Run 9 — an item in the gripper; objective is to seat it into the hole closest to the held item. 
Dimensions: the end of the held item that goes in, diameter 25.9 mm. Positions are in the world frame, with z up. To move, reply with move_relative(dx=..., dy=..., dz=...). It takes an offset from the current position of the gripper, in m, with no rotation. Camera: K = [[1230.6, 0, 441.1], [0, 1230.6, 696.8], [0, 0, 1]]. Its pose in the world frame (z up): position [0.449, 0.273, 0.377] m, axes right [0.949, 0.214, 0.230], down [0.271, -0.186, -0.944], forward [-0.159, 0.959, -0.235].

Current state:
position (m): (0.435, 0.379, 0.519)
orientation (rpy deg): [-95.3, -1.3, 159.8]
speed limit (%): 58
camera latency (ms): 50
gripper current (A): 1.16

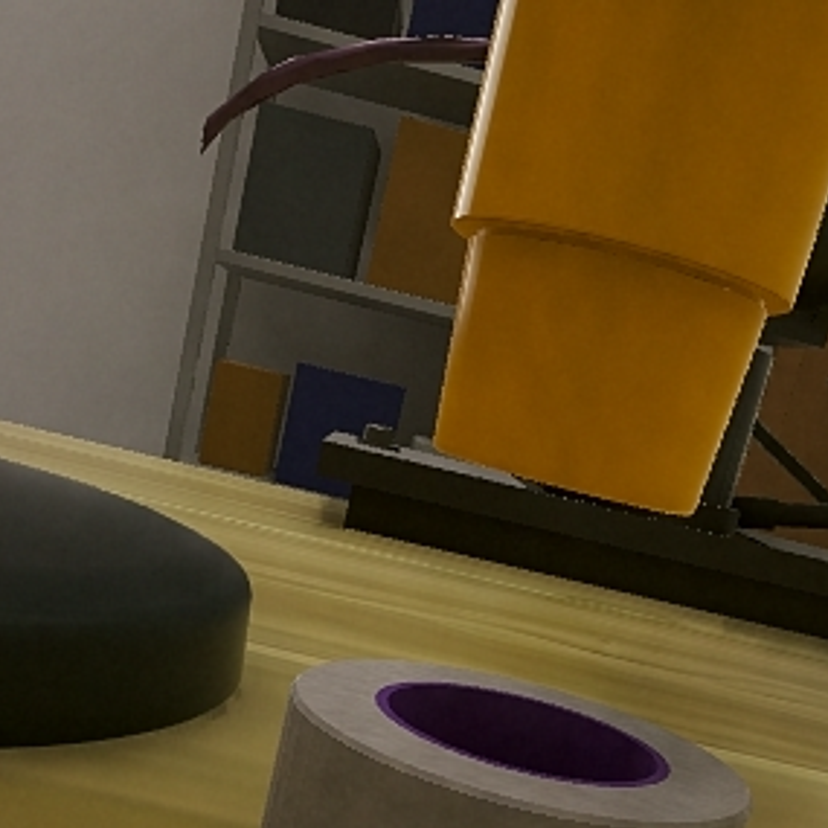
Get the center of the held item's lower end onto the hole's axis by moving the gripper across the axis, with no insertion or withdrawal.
move_relative(dx=0.002, dy=0.002, dz=0.000)
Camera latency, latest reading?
50 ms
